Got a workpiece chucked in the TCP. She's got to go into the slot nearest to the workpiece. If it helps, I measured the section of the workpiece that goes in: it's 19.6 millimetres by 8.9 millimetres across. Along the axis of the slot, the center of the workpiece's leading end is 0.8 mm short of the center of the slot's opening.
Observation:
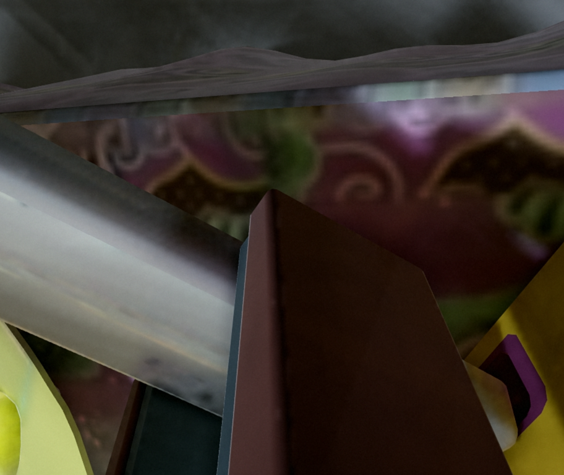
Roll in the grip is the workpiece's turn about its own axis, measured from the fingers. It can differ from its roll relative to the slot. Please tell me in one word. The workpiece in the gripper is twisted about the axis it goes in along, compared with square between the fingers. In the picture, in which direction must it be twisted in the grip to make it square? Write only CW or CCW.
CCW

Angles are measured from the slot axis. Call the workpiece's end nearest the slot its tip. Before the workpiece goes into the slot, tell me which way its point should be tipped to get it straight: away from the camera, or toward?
Toward

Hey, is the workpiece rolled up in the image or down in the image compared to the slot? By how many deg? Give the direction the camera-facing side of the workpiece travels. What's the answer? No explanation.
down, 8.9°

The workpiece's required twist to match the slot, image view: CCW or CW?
CCW

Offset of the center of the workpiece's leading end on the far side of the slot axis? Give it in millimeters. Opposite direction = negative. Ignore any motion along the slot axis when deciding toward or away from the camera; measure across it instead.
-2

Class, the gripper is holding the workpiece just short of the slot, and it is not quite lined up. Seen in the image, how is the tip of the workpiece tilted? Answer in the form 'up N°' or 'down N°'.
down 5.8°

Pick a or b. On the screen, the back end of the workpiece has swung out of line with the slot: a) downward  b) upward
b
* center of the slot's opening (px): [469, 429]
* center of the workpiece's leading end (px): [466, 447]
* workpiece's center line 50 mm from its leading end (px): [110, 271]
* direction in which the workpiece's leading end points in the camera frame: [0.85, 0.47, 0.25]
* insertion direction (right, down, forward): [0.89, 0.38, 0.25]
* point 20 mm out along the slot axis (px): [338, 381]
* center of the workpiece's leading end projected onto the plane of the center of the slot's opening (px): [471, 449]
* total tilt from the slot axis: 6.0°
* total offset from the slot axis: 3 mm
